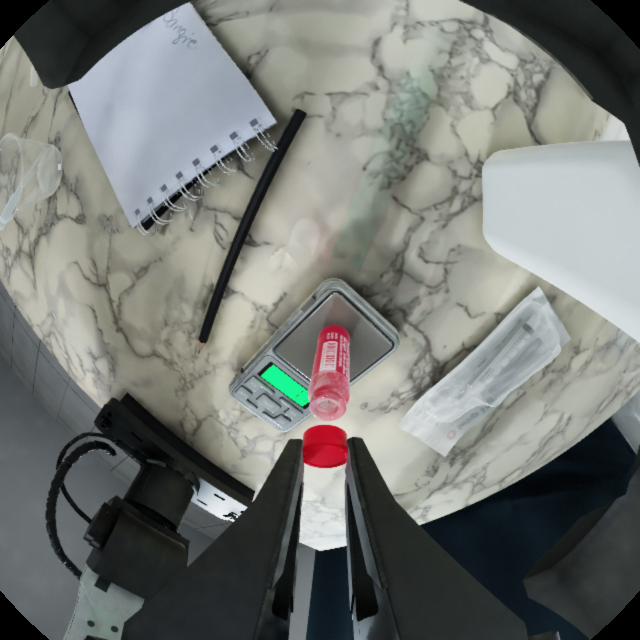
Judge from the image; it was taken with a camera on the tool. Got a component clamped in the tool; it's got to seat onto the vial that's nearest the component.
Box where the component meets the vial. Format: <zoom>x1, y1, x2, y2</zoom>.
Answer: <zoom>260, 370, 380, 490</zoom>
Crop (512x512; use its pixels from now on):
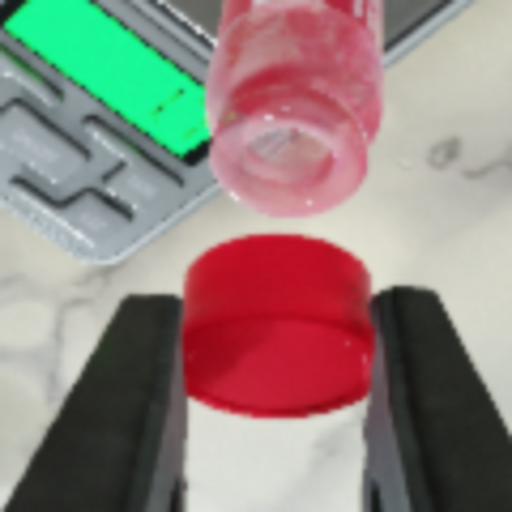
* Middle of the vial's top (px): (288, 167)
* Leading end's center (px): (278, 283)
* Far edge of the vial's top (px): (282, 221)
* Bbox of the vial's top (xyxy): [208, 108, 367, 221]
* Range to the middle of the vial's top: 12.3 cm
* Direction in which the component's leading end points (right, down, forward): [0.02, -0.56, 0.83]
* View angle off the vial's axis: 44°
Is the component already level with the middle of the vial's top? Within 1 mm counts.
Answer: No
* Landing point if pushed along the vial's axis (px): (291, 143)
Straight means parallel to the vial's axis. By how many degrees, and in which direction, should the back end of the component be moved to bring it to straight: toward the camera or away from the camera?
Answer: 8°, toward the camera
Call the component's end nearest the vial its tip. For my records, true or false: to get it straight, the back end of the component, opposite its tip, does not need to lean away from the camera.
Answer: True
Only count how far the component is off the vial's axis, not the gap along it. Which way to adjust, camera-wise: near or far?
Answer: Far.
